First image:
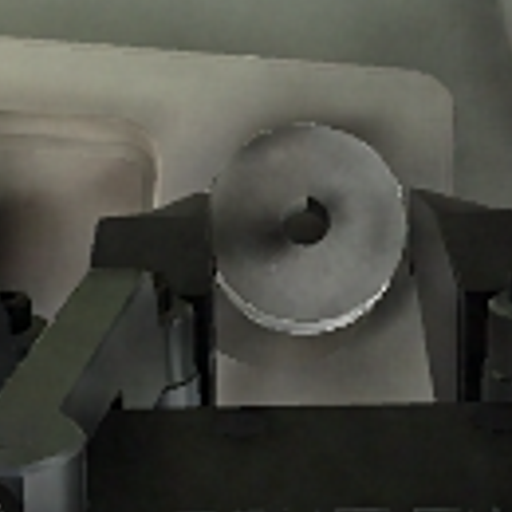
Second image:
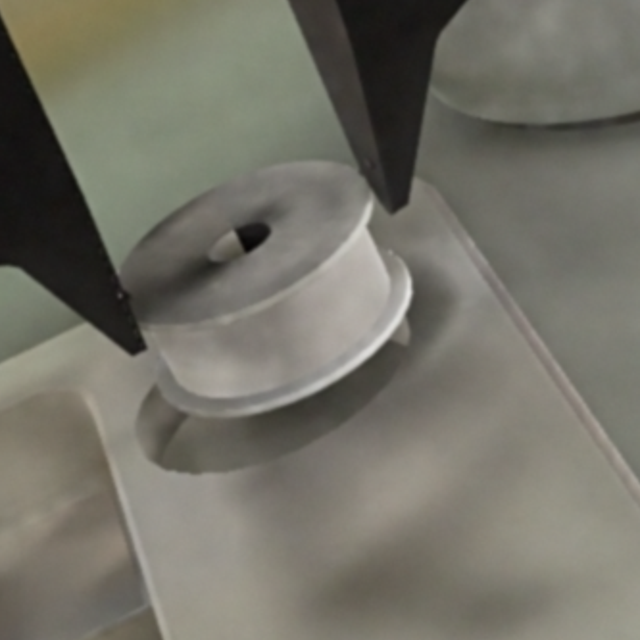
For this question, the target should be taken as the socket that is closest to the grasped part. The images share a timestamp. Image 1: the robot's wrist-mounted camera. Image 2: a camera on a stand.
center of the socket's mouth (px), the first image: (276, 264)
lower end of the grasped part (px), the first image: (302, 236)
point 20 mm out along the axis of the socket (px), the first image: (282, 236)
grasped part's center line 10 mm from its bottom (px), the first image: (305, 222)
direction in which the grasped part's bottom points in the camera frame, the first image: [0.00, 0.30, 0.95]
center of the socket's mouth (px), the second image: (270, 379)
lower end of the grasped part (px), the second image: (284, 333)
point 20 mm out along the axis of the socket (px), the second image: (183, 201)
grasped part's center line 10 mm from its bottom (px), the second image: (242, 246)
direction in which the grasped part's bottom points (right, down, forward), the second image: [0.40, 0.78, 0.49]
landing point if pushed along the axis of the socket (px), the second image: (291, 348)
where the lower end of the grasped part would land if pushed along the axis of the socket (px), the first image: (301, 238)
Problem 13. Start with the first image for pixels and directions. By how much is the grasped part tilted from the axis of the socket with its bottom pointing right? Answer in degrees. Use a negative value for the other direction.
+0.5
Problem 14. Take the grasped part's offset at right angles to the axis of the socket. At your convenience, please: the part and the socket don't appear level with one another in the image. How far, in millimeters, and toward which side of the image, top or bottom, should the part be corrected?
Toward the bottom, 3 mm
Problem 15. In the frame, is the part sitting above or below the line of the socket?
Above
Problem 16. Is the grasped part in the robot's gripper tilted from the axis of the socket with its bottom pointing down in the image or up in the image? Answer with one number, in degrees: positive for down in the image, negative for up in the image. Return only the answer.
-0.4
